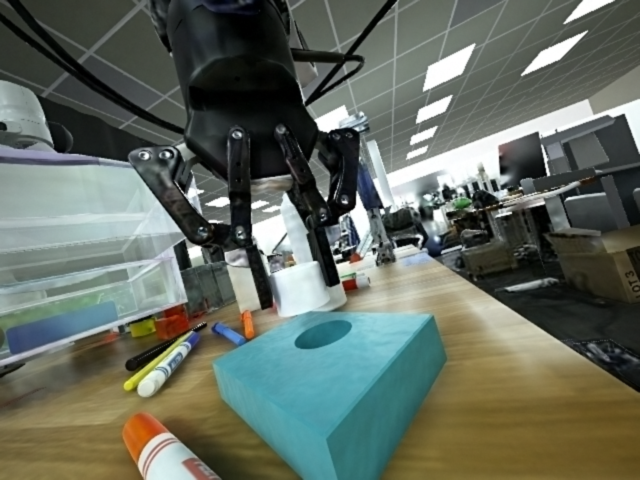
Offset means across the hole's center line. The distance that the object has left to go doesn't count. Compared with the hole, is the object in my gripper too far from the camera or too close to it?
It's too far from the camera.
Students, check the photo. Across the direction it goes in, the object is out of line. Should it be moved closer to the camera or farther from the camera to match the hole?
Closer
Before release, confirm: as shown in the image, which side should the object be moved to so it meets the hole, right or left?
Right
